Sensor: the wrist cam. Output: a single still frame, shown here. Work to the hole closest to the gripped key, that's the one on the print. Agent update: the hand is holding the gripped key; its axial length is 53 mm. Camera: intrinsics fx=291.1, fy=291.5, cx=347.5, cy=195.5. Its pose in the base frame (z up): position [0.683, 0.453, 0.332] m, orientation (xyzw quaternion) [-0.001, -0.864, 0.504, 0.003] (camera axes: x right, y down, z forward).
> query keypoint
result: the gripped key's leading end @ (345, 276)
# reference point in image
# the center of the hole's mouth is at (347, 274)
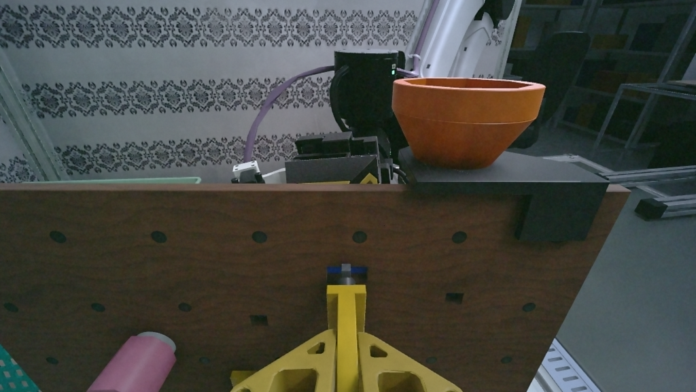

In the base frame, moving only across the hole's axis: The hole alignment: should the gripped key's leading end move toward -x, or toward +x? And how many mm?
0.5 mm -x

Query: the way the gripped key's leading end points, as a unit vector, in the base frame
[0.01, -1.00, 0.04]

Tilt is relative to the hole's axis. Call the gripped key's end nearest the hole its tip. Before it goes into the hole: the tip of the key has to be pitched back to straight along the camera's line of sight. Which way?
Away from the lens

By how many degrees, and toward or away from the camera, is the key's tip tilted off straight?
3 degrees, toward the camera.

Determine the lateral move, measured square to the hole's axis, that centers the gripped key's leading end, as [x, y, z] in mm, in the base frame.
[-0.5, 0.0, 0.1]
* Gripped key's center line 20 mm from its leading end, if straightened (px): (345, 315)
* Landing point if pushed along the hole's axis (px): (345, 275)
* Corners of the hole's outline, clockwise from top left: (326, 267), (368, 267), (367, 282), (326, 282)
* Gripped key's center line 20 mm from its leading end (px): (346, 317)
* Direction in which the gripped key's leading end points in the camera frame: [-0.02, -0.52, 0.85]

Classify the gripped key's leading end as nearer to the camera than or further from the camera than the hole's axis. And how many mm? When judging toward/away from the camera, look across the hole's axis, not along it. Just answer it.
0.1 mm further
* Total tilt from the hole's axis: 3°
